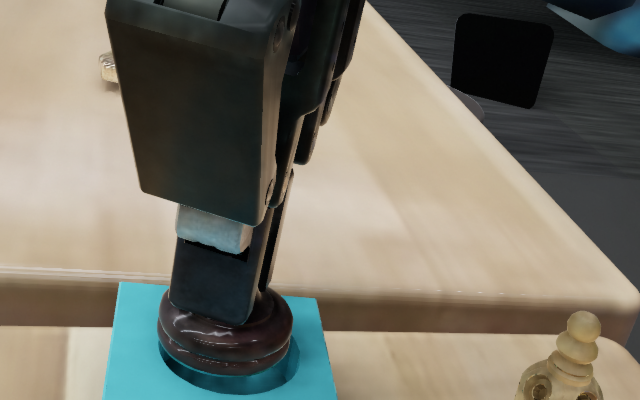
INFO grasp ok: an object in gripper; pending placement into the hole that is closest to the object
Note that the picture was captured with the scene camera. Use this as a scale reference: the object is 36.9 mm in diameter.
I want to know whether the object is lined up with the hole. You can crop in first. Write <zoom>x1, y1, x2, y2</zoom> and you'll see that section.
<zoom>90, 100, 390, 400</zoom>
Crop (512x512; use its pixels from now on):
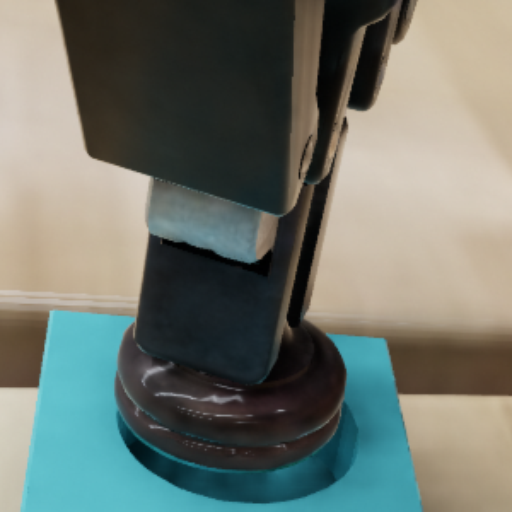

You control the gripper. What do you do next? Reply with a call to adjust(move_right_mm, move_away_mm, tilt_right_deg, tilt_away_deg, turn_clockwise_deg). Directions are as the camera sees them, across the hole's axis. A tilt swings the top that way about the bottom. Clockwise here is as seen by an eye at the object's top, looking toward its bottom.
adjust(2.4, -0.6, 0, 0, 0)
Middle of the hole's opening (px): (239, 422)
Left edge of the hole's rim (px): (116, 404)
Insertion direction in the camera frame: [-0.18, 0.88, 0.43]
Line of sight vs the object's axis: 54.1 degrees
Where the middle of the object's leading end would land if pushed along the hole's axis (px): (225, 418)
